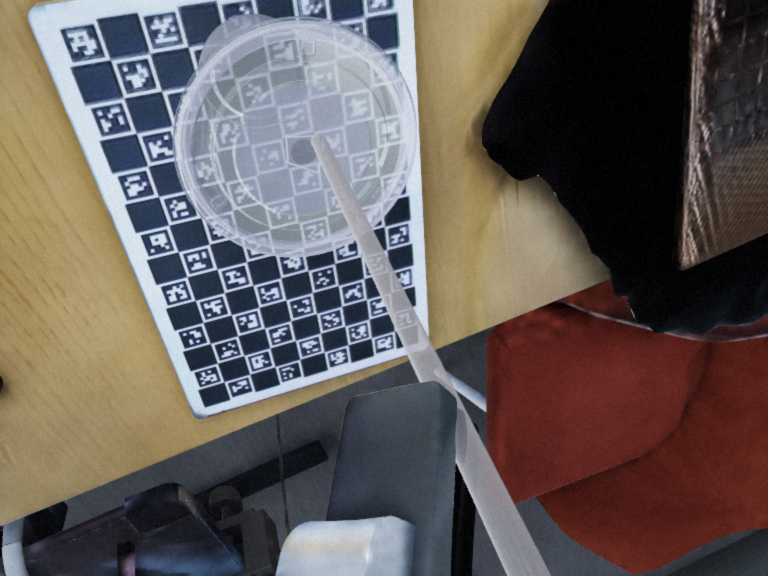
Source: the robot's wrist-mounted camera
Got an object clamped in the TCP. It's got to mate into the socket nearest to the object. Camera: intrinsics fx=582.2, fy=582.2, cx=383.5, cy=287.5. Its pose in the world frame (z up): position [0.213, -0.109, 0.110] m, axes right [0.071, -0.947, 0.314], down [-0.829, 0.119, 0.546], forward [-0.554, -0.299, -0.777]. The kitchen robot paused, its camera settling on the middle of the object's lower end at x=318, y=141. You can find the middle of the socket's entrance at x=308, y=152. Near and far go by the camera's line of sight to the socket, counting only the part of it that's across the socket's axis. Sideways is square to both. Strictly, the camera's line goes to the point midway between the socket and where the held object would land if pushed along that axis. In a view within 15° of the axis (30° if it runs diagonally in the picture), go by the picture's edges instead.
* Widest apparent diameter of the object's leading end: 16 px
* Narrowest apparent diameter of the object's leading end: 15 px
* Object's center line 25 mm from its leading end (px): x=331, y=167
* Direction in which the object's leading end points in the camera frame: [-0.26, -0.56, 0.78]
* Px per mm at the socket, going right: 2.4
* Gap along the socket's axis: 15 mm
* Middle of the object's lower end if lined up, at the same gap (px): x=316, y=166
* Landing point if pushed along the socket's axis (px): x=310, y=128
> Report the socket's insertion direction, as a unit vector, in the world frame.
[0.00, 0.00, -1.00]
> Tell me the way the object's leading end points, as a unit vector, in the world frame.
[0.01, -0.05, -1.00]
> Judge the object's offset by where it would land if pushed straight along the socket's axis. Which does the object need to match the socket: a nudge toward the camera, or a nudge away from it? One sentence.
It needs a nudge away from the camera.
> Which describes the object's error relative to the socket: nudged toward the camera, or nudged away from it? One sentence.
It's nudged toward the camera.
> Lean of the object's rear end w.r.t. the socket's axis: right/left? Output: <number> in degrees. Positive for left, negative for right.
2.9
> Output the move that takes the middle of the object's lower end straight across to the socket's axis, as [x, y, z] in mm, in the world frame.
[-10.2, 1.0, 0.0]
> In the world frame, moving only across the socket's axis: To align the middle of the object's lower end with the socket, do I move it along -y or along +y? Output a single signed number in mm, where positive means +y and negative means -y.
1
